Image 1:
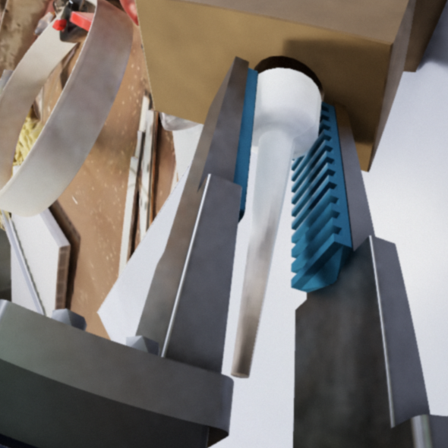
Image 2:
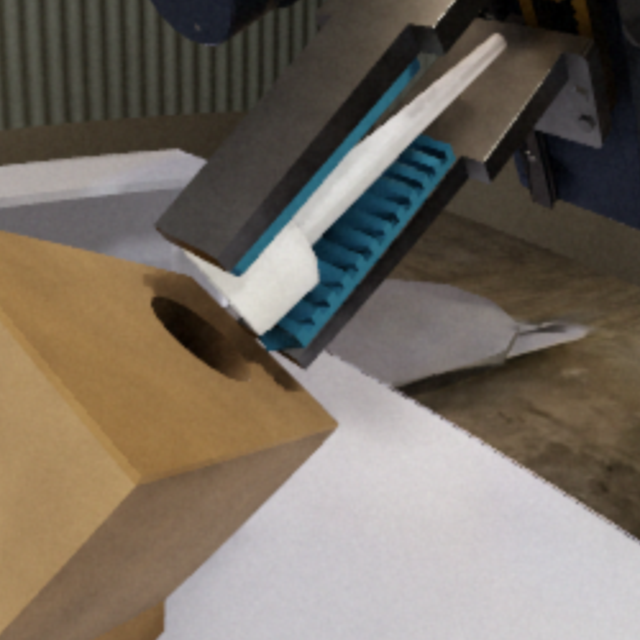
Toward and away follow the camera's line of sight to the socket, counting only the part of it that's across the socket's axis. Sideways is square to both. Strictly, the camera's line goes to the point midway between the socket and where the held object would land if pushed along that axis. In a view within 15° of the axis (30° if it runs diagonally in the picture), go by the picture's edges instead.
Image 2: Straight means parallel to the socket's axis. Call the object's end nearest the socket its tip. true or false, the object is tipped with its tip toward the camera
true

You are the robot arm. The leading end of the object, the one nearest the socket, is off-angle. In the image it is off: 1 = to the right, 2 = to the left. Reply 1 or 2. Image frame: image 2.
2

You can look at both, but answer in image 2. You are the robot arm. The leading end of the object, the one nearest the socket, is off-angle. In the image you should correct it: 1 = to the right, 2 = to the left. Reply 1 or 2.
1

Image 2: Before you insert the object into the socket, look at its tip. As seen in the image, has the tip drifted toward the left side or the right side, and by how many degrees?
The left side, 9 degrees

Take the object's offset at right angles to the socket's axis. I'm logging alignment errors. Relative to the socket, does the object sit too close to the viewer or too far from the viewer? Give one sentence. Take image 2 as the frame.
It sits too far from the viewer.

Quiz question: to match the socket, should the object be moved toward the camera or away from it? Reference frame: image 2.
Toward it

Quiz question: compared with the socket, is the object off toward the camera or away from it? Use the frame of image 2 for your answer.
Away from it

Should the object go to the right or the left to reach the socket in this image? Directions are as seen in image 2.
The right

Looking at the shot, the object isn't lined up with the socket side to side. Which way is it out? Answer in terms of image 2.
Left

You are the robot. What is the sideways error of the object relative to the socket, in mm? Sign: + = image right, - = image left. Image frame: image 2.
-2.2 mm
